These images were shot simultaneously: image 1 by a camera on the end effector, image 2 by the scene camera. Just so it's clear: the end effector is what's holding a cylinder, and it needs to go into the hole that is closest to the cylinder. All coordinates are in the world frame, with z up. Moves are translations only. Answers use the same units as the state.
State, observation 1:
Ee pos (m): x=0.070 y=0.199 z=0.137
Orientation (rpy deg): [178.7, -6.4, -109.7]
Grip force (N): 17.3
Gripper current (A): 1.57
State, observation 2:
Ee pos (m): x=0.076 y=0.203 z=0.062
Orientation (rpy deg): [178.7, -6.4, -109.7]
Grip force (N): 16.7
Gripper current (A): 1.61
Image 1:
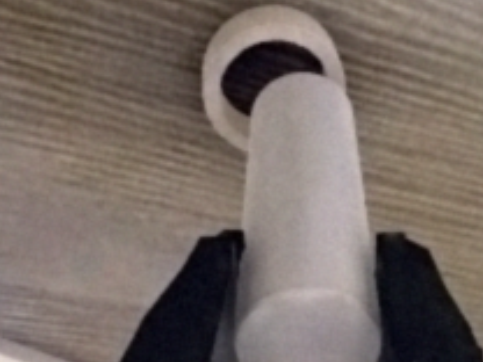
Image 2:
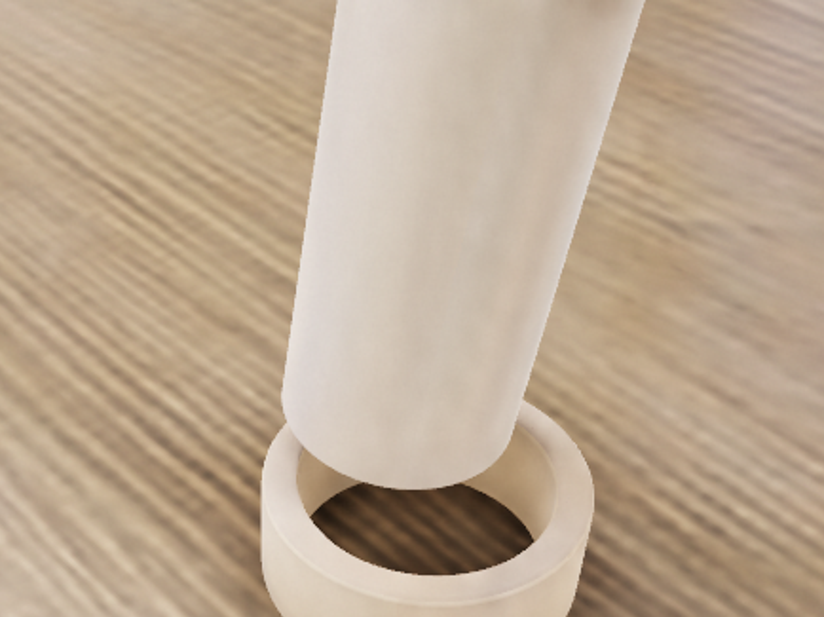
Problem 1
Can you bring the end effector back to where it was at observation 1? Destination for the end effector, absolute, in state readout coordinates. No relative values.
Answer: x=0.070 y=0.199 z=0.137
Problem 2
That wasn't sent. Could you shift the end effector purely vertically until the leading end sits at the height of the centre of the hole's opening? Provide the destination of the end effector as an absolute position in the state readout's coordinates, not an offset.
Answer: x=0.076 y=0.203 z=0.058
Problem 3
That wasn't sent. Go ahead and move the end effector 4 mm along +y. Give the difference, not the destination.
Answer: x=0.000 y=0.004 z=0.000
